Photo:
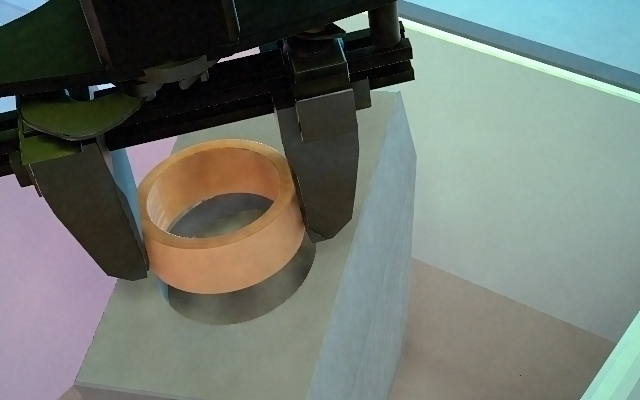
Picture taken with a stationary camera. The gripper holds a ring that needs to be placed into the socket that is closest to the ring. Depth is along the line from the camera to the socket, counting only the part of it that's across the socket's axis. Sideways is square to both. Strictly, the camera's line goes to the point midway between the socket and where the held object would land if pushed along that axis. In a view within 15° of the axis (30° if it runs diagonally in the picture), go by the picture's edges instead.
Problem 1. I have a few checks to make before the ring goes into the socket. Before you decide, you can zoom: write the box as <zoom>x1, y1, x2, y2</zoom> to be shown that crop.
<zoom>90, 80, 410, 400</zoom>
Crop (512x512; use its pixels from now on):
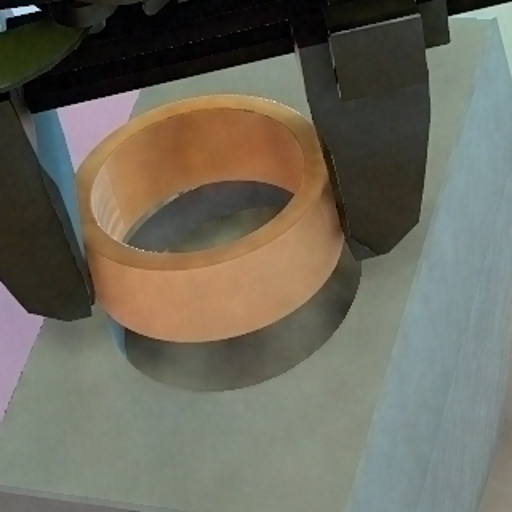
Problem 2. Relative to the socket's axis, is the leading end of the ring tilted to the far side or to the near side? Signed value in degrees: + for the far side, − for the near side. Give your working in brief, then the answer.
If it were straight, the ring would be seen about 40° from end-on
It's seen about 49° from end-on
Its rear end leans 49 - 40 = 9° to the far side, so its leading end points to the near side
So: -9
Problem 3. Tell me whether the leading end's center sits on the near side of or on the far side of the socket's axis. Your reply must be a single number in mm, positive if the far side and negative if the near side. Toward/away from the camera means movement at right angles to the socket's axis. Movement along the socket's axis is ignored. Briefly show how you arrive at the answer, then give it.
Leading end at (217, 250), socket at (232, 278)
Gap along the axis ≈ 7.5 mm
Pushed straight in, it lands at (230, 277)
Its miss has a component of 1.8 px to the far side
Scale that way ≈ 4.91 px/mm
Offset = 1.8 / 4.91 = 0.4 mm
So: 0.4
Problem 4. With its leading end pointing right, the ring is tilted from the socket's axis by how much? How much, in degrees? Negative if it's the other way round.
-8
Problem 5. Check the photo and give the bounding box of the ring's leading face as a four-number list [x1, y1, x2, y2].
[90, 164, 344, 344]
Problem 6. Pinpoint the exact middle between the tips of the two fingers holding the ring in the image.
(213, 237)
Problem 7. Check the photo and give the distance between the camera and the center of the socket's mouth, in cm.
30.3 cm
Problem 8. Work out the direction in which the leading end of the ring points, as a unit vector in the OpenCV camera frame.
[0.15, 0.74, 0.65]
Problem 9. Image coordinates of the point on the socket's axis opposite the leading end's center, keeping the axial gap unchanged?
(219, 250)
